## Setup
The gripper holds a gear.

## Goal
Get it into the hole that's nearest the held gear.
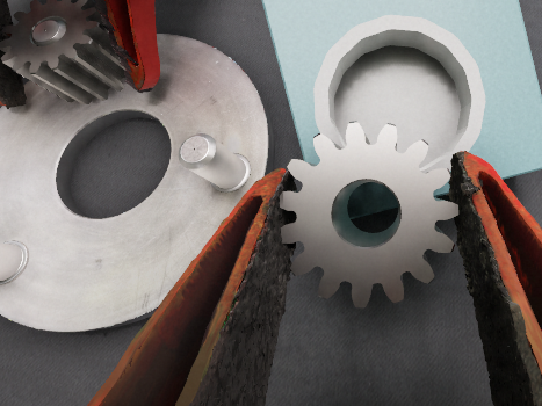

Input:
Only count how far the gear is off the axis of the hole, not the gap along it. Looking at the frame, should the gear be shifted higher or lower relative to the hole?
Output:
Higher

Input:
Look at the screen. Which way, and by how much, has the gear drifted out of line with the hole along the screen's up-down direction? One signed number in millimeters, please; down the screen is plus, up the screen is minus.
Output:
+32 mm

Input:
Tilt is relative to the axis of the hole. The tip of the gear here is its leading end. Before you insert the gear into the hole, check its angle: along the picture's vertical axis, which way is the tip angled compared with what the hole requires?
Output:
Down

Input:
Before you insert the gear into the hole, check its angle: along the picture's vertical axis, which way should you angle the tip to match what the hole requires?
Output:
Up

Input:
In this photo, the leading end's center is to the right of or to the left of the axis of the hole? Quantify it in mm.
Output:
left, 9 mm

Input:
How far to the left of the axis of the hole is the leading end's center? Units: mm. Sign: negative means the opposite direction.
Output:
9

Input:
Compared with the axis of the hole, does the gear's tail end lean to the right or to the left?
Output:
left
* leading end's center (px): x=373, y=207
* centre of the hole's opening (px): x=400, y=101
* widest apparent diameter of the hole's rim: 144 px
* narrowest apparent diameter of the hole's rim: 141 px
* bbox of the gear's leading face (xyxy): [301, 136, 445, 279]
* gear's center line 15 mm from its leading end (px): x=369, y=210
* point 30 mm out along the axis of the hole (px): x=409, y=78
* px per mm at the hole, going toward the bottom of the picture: 3.2

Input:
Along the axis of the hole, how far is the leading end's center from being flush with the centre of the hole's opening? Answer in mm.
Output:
Can't tell exactly when looking along the axis: about 0 to 12 mm. A side view would settle it.
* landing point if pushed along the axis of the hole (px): x=373, y=204
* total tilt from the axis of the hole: 5°
